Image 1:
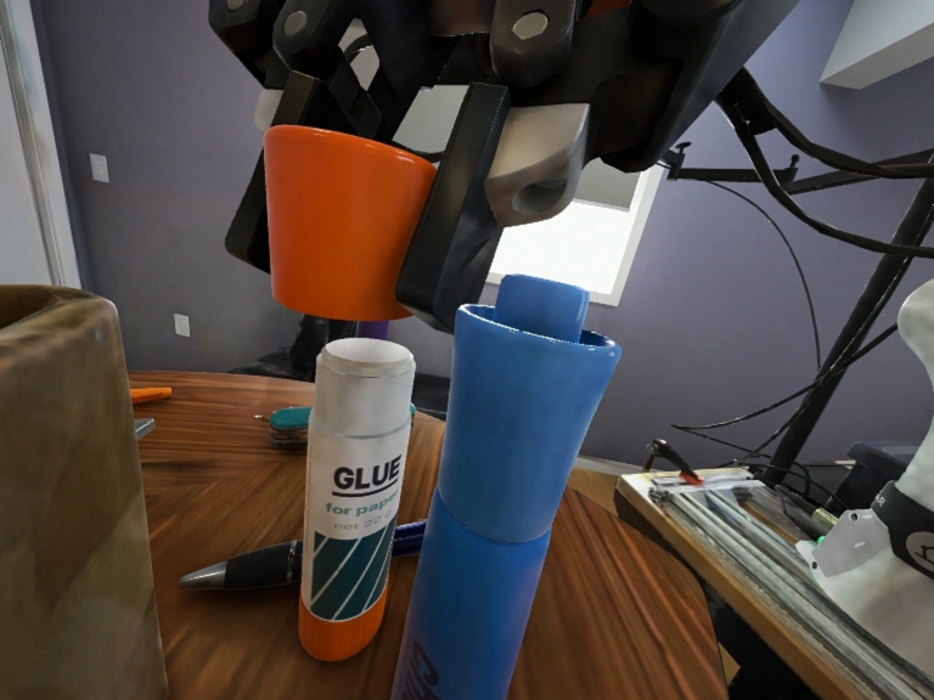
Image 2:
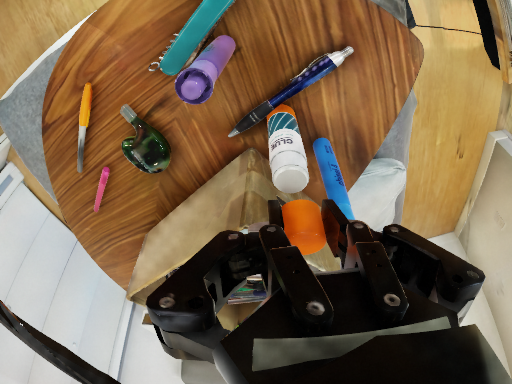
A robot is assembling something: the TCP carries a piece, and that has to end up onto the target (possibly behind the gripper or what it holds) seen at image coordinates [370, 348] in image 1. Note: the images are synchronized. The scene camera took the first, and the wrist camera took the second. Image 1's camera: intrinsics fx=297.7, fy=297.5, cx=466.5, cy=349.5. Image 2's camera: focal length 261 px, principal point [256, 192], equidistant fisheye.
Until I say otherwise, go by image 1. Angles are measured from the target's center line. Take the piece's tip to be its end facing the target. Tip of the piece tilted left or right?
Right
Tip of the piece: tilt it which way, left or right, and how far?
2.5° to the left
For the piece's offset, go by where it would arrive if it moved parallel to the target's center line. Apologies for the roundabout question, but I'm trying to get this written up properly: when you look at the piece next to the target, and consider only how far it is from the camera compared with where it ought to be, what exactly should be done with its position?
Move it farther from the camera
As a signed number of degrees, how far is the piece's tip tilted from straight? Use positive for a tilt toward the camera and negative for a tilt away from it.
-6.1°
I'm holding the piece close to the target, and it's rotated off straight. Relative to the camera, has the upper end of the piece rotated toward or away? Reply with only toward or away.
toward
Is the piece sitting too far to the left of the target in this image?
Yes
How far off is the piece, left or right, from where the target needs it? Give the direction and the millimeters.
4.4 mm left
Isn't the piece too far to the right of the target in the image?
No
